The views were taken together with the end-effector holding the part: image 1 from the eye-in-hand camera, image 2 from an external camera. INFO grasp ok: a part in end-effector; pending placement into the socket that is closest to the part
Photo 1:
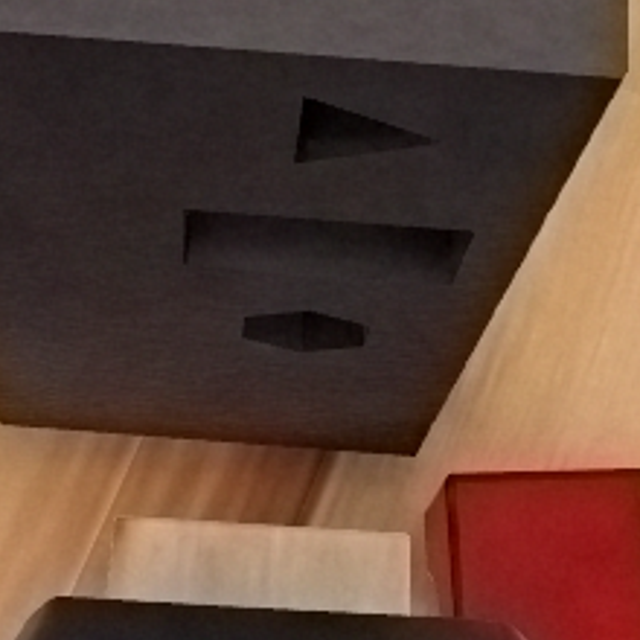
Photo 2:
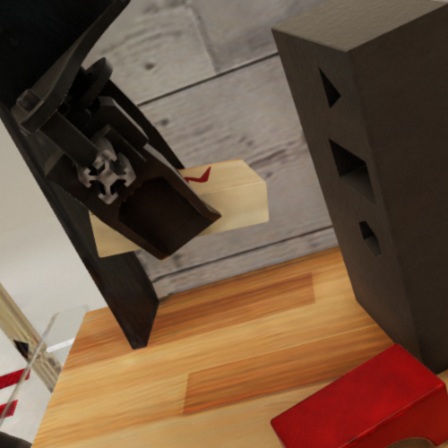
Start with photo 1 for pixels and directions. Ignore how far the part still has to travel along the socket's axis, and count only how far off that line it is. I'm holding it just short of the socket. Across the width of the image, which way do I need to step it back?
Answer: To the right.
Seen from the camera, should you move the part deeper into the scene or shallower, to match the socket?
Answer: Deeper
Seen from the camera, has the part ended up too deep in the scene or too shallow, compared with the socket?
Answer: Too shallow
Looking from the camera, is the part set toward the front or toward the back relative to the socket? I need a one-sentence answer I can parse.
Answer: It is set toward the front.
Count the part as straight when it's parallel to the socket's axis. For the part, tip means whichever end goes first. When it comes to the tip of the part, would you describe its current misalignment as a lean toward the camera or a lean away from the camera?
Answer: Away
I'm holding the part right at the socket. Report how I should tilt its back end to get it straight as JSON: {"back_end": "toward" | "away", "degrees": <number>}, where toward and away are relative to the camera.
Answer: {"back_end": "away", "degrees": 17}
